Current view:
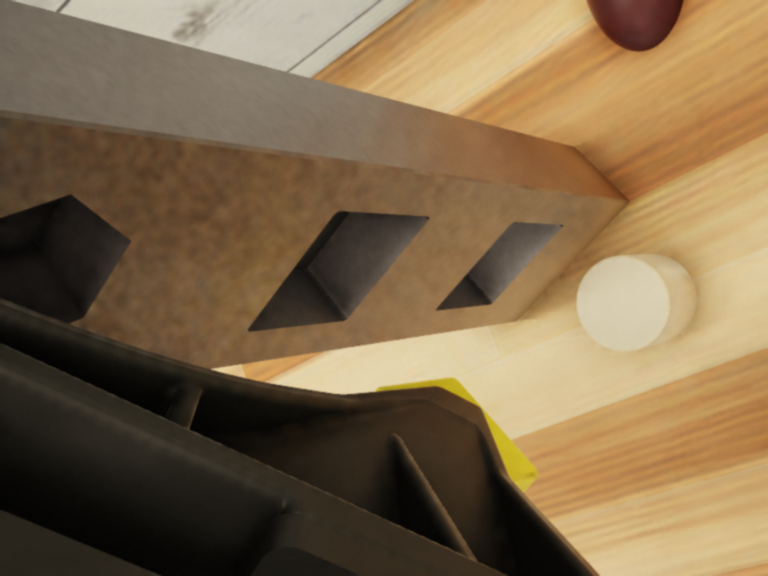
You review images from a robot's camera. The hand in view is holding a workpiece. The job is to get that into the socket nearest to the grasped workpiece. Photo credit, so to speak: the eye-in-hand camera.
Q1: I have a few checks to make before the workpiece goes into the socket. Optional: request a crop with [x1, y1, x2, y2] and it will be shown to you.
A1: [80, 80, 550, 550]
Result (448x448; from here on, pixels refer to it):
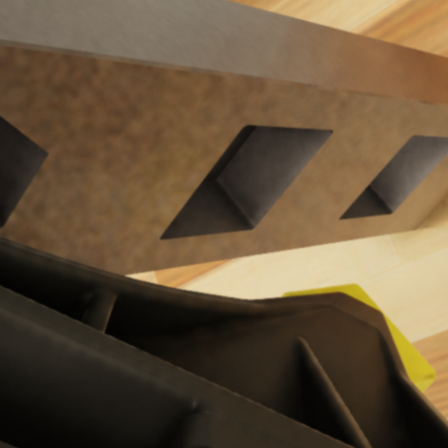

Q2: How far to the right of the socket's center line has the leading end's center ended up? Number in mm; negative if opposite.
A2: -13.7

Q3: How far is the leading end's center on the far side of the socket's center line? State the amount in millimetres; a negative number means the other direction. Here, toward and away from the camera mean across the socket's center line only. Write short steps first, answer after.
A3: Leading end at [287, 329], socket at [249, 183]
Gap along the axis ≈ 29.2 mm
Pushed straight in, it lands at [217, 236]
Its miss has a component of 21.9 px further from the camera
Scale that way ≈ 1.7 px/mm
Offset = 21.9 / 1.7 = 12.9 mm
Final answer: 12.9

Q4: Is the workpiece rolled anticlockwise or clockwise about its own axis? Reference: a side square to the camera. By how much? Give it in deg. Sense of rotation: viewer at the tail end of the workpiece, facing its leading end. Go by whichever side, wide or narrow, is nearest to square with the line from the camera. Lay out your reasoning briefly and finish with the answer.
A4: Across its leading end, its midline runs from [255, 371] to [321, 283]
Square to the camera, that would run from [237, 368] to [337, 289]
So it's rolled about 34° anticlockwise
Final answer: anticlockwise, 34 degrees

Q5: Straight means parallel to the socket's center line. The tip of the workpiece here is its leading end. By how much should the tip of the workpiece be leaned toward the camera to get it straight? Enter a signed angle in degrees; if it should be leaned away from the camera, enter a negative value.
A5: 8°

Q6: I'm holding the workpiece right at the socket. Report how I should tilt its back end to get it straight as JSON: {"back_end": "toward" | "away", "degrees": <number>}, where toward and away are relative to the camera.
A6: {"back_end": "away", "degrees": 8}

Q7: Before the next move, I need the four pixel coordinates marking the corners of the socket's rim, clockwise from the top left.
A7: [244, 124], [334, 130], [253, 229], [157, 240]

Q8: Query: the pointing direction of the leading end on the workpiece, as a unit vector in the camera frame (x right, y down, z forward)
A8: [-0.57, -0.66, 0.49]
